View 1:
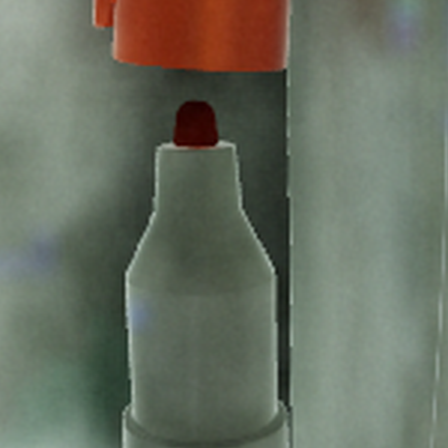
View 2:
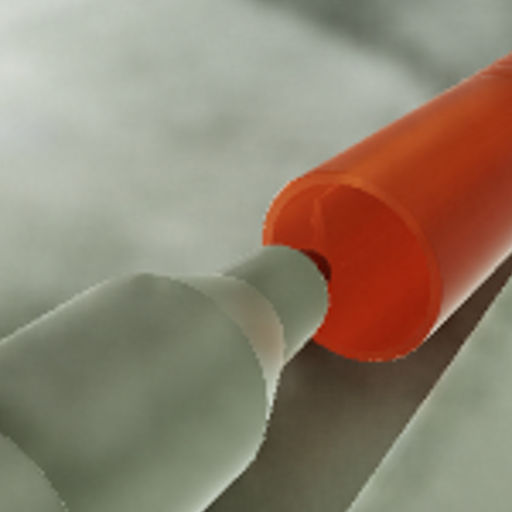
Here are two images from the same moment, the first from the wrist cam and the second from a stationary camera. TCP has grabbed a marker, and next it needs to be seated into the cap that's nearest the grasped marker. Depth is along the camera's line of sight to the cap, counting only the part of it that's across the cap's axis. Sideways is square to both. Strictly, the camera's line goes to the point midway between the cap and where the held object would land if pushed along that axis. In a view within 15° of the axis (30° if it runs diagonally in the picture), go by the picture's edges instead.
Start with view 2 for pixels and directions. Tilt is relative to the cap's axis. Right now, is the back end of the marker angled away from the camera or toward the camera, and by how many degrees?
Toward the camera, 6 degrees

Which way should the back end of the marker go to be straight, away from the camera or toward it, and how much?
Away from the camera, 6 degrees.

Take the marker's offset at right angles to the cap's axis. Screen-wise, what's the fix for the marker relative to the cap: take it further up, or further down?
Take it further down on the screen.

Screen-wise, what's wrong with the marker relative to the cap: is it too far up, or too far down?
It's too far up on the screen.

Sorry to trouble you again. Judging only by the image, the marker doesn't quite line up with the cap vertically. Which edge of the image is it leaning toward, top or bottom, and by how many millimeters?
Top, 1.6 mm

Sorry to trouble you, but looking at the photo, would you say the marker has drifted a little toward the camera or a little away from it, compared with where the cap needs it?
toward

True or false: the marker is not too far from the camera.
True

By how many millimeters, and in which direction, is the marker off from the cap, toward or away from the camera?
1.2 mm toward the camera
